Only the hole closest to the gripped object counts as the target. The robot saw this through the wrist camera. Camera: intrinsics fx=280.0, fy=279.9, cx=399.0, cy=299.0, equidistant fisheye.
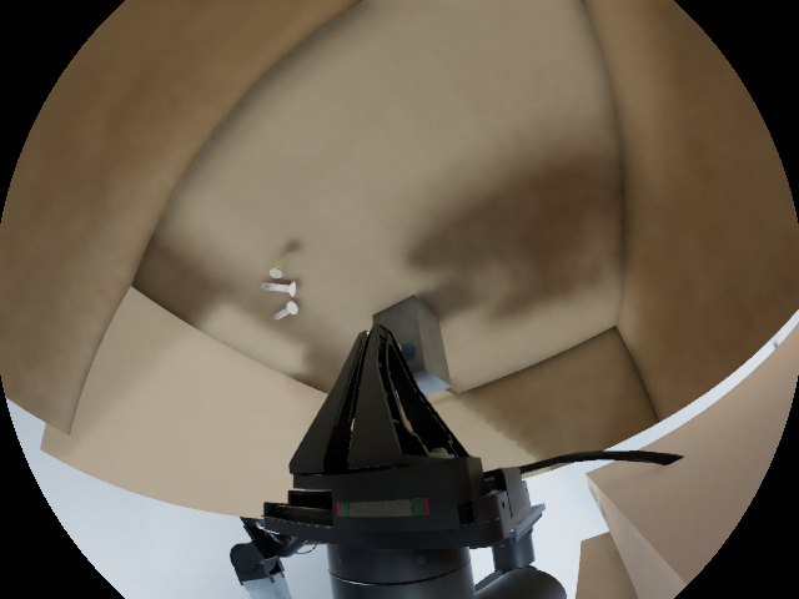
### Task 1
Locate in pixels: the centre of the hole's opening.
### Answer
[406, 352]
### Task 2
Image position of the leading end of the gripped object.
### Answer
[394, 350]
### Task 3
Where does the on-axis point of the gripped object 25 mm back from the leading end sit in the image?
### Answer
[367, 332]
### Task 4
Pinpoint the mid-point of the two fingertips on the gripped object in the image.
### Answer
[378, 335]
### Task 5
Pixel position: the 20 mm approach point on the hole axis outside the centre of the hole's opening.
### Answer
[387, 338]
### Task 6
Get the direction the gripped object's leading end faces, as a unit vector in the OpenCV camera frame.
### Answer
[0.53, 0.50, 0.69]
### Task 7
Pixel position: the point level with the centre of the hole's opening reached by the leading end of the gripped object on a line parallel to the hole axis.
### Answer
[406, 358]
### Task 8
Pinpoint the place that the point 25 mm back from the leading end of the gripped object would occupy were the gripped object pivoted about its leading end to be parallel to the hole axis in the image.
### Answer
[366, 331]
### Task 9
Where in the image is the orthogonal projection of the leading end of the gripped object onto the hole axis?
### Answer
[394, 343]
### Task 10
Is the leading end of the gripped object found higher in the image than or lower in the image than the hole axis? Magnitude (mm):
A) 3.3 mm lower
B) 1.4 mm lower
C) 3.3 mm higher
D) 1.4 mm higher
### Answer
A
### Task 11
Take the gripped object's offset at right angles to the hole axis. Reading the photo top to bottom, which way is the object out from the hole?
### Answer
Toward the bottom
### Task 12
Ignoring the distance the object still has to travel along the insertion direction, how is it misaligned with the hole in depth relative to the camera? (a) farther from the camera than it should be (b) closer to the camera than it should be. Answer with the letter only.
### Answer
b
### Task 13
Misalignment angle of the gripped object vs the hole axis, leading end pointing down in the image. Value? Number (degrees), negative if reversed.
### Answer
0
